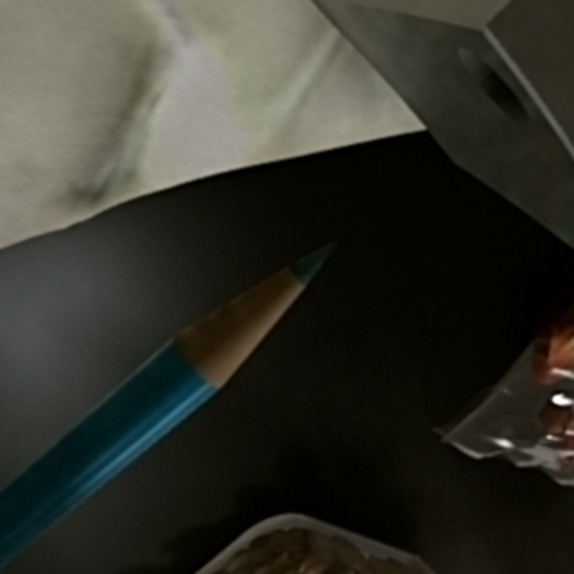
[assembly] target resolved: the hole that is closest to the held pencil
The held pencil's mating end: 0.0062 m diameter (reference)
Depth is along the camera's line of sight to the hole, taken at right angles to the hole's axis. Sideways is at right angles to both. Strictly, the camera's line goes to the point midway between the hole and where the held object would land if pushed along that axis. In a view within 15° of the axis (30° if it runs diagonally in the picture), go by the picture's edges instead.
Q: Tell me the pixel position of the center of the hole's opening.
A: [495, 88]
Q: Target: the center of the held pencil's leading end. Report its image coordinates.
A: [339, 239]
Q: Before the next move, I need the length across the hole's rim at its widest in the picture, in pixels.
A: 107
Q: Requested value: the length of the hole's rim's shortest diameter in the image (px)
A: 22
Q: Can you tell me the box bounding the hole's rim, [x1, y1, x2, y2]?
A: [458, 47, 532, 128]
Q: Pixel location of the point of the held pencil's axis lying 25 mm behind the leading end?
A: [164, 390]
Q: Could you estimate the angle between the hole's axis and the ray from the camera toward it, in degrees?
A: 76
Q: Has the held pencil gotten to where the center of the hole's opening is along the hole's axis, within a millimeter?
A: no
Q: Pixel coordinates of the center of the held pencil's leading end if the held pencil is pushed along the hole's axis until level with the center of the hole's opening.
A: [495, 93]
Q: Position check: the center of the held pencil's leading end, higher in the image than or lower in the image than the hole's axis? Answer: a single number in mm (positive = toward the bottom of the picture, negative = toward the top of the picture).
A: 0
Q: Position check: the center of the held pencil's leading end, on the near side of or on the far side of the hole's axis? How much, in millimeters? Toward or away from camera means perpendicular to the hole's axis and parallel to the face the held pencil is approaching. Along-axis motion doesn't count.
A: 2 mm to the far side
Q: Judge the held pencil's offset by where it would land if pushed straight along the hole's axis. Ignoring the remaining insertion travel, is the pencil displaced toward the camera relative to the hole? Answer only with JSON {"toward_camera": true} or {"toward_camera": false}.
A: {"toward_camera": false}
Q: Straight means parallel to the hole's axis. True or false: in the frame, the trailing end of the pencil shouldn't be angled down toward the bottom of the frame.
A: False
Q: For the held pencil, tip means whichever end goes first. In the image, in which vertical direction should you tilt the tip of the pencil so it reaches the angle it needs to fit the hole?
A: Up
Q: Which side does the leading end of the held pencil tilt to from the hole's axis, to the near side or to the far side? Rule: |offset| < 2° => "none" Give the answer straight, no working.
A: none
